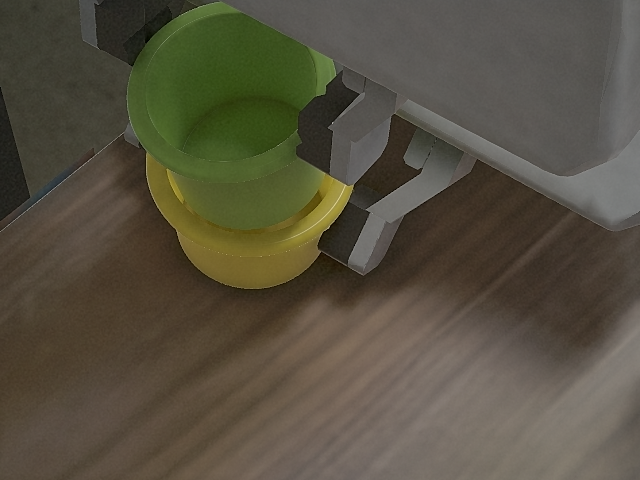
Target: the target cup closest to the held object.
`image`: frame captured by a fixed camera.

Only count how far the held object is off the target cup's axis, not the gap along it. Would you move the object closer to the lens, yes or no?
No

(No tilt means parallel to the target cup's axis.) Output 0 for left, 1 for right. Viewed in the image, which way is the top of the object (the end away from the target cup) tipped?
0

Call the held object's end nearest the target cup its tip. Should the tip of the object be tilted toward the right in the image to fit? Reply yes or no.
no

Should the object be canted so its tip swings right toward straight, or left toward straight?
Left
